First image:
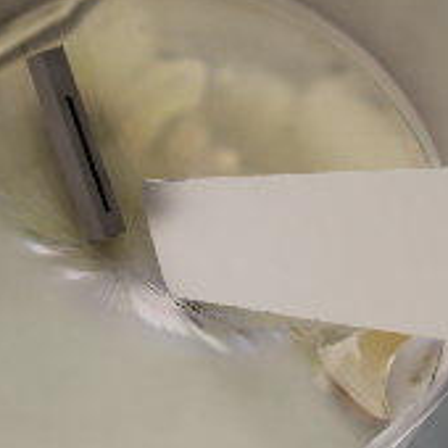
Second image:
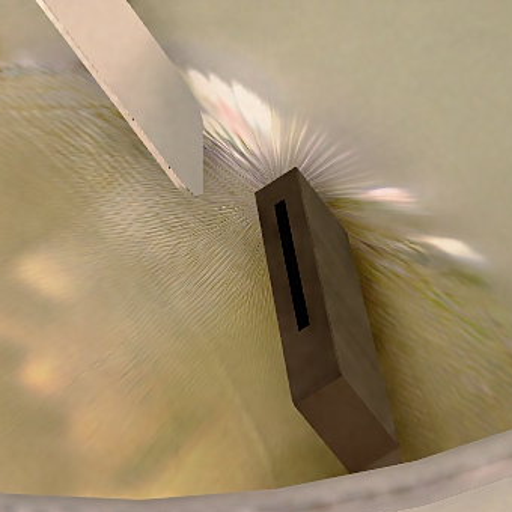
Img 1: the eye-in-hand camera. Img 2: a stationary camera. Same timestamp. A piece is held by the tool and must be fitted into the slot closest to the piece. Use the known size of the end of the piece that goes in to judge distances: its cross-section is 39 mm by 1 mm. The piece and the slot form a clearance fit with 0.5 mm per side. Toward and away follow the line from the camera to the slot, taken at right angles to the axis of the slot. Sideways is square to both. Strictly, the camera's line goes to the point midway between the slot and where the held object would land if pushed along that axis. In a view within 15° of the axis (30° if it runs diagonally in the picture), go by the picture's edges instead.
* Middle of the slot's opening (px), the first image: [88, 154]
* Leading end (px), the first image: [153, 238]
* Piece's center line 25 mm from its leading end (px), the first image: [187, 241]
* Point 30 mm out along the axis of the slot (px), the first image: [124, 146]
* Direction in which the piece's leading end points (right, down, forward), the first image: [-0.44, 0.05, 0.90]
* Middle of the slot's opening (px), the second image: [291, 262]
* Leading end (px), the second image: [201, 159]
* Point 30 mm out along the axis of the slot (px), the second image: [178, 119]
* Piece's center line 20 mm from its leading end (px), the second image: [131, 64]
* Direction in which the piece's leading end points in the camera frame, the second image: [0.53, 0.70, 0.48]
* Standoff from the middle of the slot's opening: 8.2 mm
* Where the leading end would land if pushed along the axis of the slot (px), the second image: [229, 194]
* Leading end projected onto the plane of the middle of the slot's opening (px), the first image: [143, 238]

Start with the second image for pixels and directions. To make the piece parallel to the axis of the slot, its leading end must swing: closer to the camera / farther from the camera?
Farther

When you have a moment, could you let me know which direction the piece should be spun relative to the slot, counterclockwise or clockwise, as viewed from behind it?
Counterclockwise

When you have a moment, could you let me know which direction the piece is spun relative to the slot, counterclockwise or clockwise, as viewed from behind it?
Clockwise

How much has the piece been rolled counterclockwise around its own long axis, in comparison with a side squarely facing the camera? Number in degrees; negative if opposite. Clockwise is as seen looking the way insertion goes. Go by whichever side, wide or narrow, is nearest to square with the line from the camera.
-16

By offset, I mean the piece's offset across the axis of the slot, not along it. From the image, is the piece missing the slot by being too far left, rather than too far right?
Yes

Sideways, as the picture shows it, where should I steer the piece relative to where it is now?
Further right

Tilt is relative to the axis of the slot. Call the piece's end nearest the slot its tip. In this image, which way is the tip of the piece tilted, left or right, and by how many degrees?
Left, 2 degrees

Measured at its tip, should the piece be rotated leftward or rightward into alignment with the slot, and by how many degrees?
Rightward, 2°

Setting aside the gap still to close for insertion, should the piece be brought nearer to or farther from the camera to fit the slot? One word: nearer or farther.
nearer

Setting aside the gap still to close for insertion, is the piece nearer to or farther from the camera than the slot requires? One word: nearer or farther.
farther

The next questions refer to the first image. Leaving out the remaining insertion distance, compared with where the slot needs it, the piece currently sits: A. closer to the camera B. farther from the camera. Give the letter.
B

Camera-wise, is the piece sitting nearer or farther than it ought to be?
farther

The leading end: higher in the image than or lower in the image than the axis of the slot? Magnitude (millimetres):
29.5 mm lower
